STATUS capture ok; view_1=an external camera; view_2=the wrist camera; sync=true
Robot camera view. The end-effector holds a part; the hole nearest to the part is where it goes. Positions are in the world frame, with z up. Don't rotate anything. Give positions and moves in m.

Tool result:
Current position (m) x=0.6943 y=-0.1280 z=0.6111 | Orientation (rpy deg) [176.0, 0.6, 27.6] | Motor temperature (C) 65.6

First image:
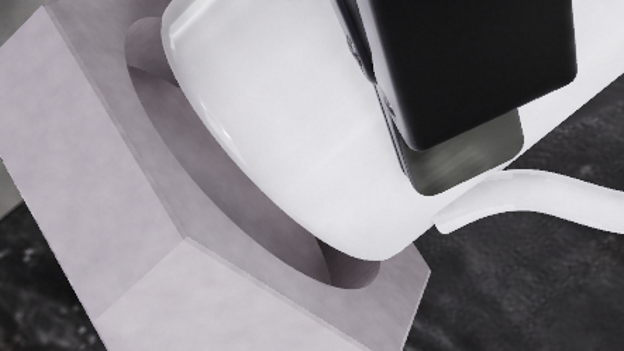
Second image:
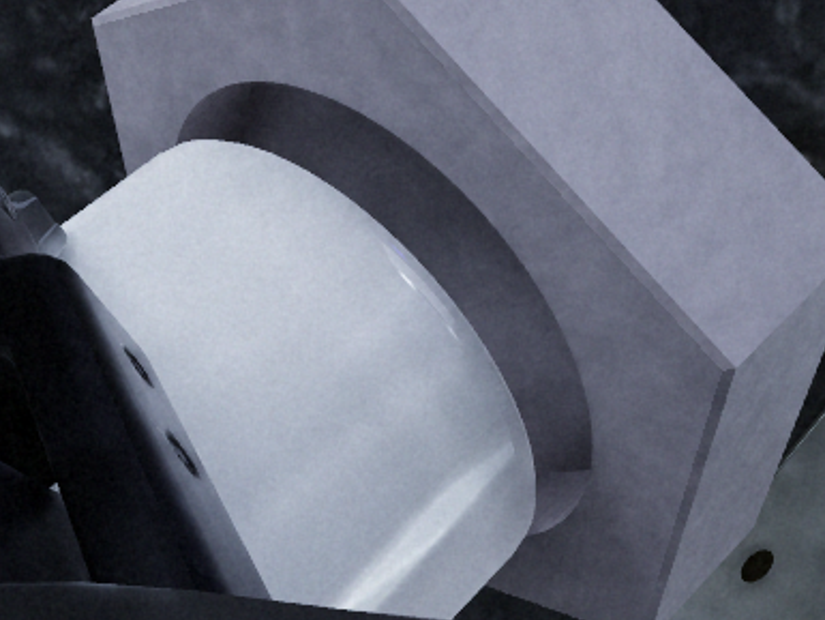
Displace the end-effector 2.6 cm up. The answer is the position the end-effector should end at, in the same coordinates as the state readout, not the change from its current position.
x=0.6943 y=-0.1280 z=0.6371
